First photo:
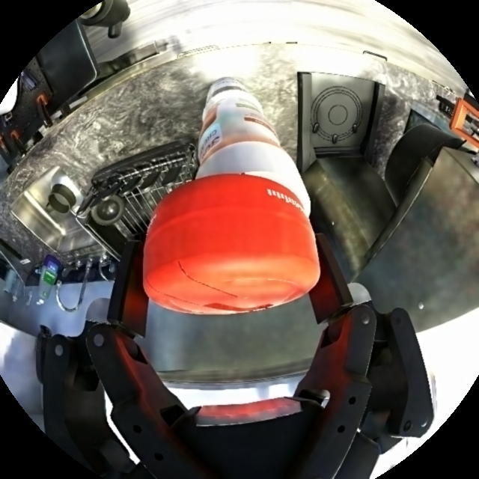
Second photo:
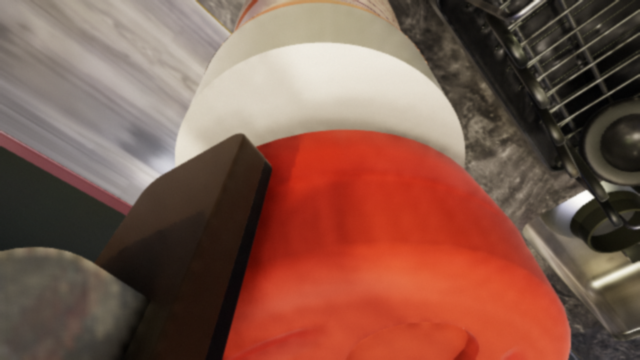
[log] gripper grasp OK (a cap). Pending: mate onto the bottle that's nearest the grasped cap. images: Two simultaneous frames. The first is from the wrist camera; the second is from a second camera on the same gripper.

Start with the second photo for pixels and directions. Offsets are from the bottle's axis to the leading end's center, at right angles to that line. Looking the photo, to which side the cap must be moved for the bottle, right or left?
Left

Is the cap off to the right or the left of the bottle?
It's off to the right.

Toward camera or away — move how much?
16 mm toward the camera.

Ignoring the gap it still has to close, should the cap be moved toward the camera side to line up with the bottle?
Yes

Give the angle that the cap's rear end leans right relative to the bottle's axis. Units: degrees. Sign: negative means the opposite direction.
4

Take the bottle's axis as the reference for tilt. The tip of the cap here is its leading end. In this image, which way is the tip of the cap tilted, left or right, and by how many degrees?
Left, 4 degrees

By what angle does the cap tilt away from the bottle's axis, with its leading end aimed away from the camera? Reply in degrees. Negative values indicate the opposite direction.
2

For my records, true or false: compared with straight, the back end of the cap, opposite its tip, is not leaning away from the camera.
True
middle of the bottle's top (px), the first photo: (252, 223)
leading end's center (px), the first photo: (227, 234)
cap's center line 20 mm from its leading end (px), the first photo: (230, 274)
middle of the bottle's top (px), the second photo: (321, 183)
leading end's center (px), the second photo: (332, 265)
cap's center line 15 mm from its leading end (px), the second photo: (341, 320)
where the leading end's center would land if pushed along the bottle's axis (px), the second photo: (330, 230)
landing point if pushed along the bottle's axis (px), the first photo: (226, 216)

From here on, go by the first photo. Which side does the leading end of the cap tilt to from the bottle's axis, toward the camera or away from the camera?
toward

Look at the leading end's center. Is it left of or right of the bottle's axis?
left

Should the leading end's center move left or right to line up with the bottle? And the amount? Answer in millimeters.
right, 13 mm

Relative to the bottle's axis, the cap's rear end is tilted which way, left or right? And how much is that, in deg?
left, 1°

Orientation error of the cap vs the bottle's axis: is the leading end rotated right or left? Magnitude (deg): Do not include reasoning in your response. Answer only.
right, 1°
